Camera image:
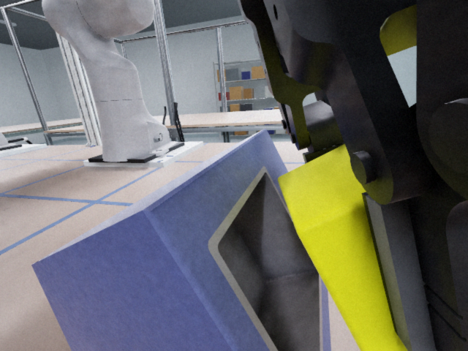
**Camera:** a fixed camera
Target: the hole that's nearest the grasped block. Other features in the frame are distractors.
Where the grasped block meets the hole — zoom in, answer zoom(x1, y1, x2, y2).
zoom(178, 61, 468, 351)
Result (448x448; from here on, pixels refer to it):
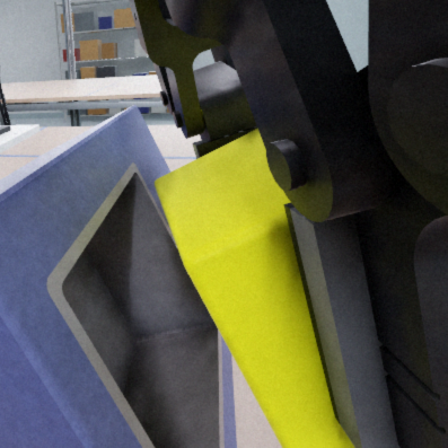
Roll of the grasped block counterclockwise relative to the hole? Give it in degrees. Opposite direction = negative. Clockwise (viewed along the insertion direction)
0
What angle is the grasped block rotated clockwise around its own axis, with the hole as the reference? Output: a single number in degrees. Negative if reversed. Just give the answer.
0
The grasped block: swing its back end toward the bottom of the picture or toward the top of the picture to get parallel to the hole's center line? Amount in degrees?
9° down
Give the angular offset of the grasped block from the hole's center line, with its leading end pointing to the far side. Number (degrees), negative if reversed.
-12
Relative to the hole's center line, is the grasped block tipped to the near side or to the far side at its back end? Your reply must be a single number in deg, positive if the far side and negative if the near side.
+12
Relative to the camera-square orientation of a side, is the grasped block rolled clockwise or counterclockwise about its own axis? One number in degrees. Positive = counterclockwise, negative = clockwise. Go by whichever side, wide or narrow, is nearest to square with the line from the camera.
+35
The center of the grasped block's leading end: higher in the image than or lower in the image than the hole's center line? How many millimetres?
0.5 mm lower
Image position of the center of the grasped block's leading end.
(214, 305)
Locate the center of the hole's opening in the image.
(167, 313)
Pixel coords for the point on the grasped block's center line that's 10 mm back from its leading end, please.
(259, 287)
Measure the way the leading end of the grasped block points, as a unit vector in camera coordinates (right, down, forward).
[-0.87, 0.46, 0.20]
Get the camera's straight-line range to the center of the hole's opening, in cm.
8.6 cm
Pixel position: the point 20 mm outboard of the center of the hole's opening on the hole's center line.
(257, 294)
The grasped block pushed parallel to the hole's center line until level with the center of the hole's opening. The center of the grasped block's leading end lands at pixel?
(168, 315)
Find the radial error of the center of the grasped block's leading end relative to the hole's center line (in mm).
0.5
